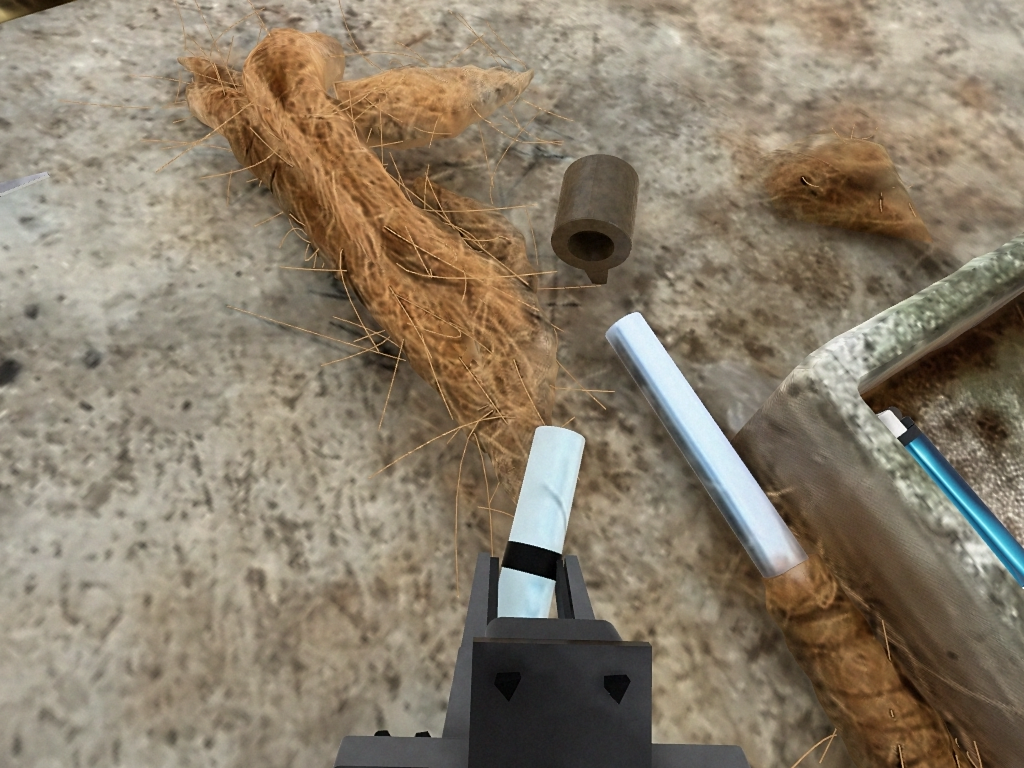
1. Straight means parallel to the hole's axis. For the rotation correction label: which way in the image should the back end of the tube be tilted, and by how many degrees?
Right, 3°
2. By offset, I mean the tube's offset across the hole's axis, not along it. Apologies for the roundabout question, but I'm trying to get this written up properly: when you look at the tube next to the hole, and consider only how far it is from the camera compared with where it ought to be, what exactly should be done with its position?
Move it farther from the camera
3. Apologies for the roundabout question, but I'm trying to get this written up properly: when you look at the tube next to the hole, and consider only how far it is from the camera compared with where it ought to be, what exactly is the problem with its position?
It's too close to the camera
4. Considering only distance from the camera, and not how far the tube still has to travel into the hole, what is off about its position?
It is too close to the camera
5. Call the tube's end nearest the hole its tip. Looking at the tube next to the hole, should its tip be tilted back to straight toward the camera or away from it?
Its tip should be tilted back away from the camera.
